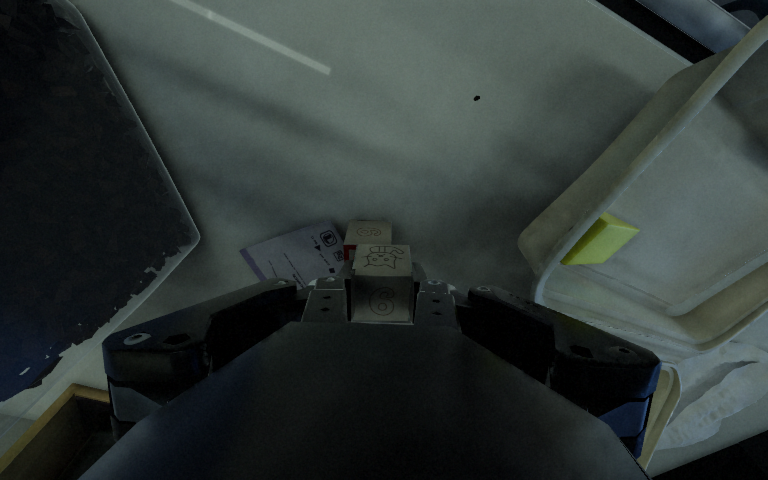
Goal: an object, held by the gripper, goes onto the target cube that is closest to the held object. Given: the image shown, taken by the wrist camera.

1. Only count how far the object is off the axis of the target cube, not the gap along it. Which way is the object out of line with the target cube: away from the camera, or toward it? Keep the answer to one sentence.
It is out of line toward the camera.
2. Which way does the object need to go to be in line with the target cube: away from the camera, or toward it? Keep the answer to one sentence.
It needs to go away from the camera.
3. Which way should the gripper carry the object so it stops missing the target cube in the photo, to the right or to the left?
It should carry it to the left.
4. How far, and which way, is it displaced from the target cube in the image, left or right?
9.5 mm right
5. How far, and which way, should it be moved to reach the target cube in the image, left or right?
9.5 mm left
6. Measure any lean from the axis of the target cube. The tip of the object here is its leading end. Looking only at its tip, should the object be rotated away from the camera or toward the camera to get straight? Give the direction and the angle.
Toward the camera, 4°
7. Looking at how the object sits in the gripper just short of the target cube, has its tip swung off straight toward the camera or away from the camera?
Its tip has swung 4° away from the camera.
